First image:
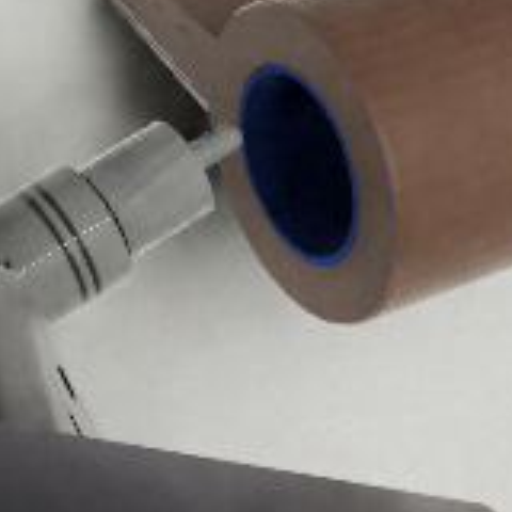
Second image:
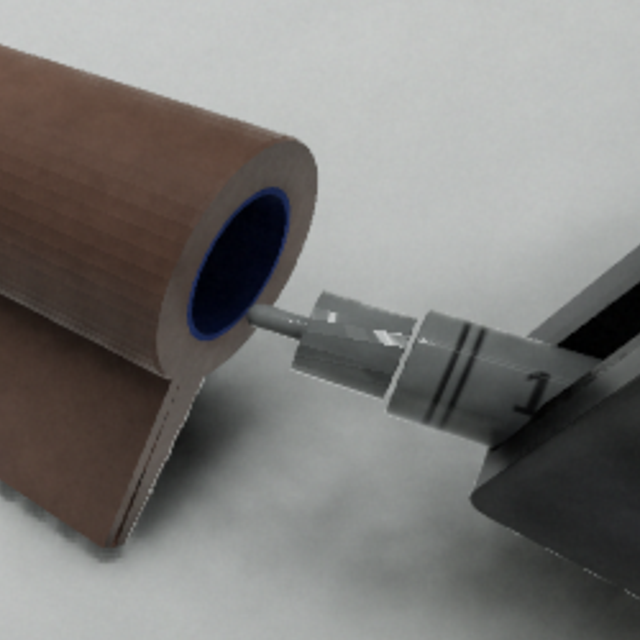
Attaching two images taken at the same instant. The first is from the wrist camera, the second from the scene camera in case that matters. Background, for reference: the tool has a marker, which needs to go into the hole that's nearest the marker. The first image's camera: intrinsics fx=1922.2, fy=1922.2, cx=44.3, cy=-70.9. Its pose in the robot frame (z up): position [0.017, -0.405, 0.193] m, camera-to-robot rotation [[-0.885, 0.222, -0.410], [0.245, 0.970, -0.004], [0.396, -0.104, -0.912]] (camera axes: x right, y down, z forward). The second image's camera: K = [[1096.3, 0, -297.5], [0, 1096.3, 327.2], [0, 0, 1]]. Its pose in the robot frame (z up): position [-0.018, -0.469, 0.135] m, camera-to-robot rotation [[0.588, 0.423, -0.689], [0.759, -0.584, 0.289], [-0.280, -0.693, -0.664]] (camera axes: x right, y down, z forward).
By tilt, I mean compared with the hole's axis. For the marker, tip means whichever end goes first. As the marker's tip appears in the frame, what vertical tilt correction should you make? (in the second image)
Tip tilted up

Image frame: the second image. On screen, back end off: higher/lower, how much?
Higher, 7°

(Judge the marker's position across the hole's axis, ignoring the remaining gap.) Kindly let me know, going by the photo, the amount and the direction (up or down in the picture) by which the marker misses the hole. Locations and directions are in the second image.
Down, 4.5 mm

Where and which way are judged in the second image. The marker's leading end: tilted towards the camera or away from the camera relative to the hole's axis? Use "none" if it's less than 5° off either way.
towards

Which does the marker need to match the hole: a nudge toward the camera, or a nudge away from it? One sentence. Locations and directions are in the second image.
It needs a nudge away from the camera.

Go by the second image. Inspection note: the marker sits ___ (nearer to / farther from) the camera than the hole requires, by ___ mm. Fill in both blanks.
Nearer to, 1.6 mm
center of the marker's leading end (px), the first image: [240, 130]
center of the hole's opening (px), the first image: [295, 164]
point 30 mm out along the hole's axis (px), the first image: [12, 257]
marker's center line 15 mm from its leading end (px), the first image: [109, 211]
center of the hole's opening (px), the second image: [239, 266]
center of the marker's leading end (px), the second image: [246, 311]
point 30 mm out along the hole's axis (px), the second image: [516, 381]
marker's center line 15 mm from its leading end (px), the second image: [389, 356]
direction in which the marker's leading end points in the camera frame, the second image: [-0.79, -0.34, 0.52]
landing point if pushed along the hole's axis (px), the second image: [216, 297]
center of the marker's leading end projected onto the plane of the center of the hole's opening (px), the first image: [275, 119]

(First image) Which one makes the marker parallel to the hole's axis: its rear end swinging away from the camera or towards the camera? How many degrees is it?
8° towards

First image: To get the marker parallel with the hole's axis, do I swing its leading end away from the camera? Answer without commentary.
yes
